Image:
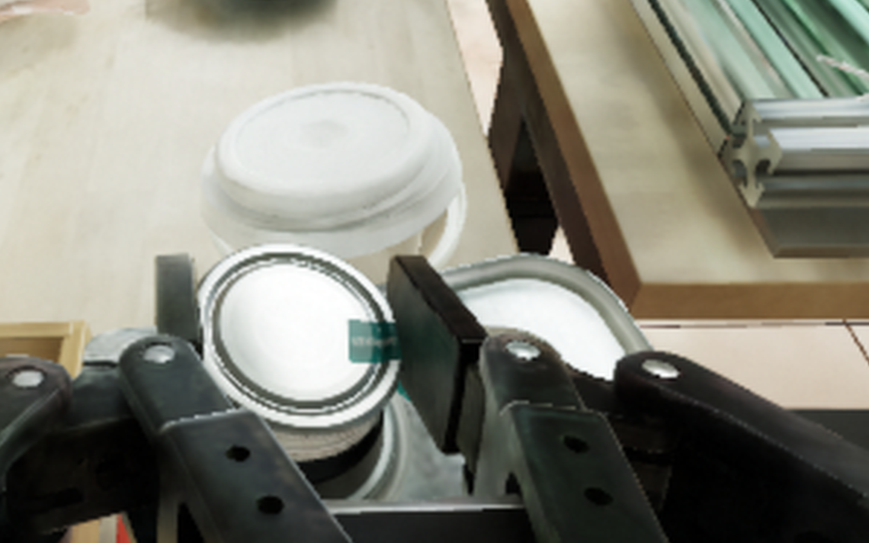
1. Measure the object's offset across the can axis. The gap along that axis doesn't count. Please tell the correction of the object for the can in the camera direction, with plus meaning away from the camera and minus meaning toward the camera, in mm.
-2.4 mm
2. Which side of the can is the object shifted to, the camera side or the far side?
The far side, 2.4 mm.
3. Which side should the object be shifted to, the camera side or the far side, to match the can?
The camera side, 2.4 mm.
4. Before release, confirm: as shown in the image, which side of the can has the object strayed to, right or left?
Left
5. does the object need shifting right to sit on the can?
yes
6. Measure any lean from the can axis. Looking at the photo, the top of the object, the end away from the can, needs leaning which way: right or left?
left
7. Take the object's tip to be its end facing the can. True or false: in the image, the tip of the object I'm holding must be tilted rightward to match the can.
True
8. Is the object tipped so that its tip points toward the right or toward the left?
Its tip points toward the left.
